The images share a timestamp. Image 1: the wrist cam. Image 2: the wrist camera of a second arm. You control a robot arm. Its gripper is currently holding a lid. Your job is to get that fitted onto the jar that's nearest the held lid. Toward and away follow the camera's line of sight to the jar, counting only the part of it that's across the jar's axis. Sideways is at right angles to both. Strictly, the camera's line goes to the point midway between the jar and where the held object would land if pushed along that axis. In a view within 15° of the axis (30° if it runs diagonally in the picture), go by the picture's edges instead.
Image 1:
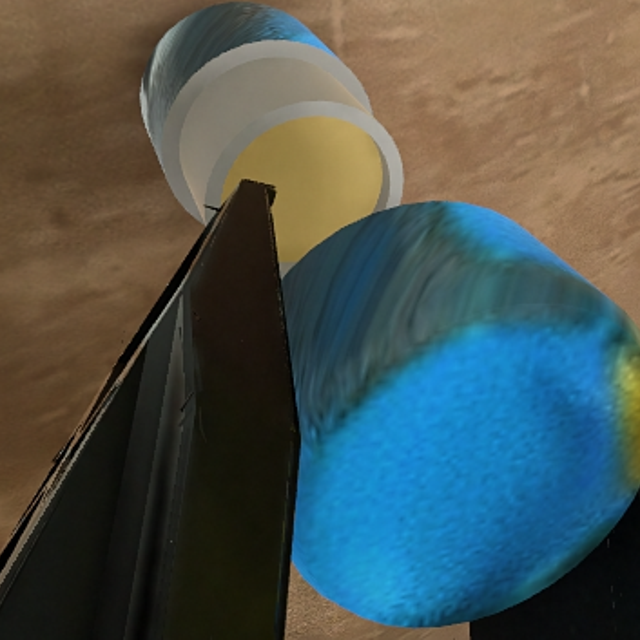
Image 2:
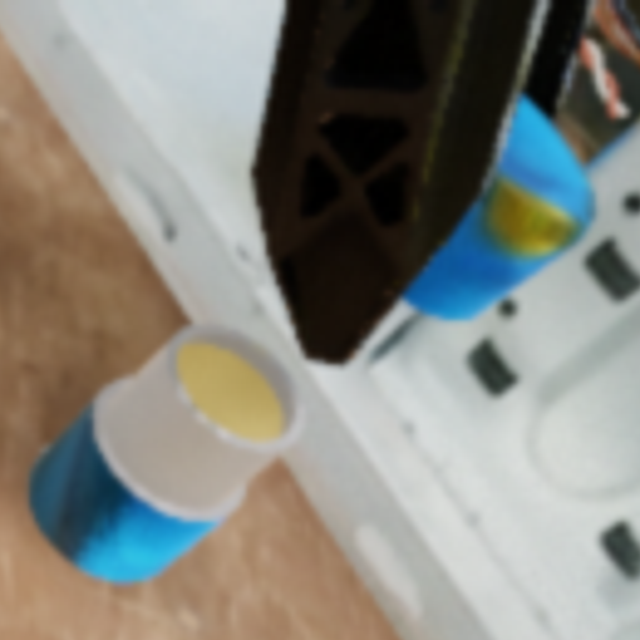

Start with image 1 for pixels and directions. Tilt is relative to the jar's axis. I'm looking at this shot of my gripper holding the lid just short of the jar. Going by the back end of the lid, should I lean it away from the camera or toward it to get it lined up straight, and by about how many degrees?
Away from the camera, 9°

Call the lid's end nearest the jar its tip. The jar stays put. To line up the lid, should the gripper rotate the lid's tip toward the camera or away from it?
Rotate the tip 9° toward the camera.
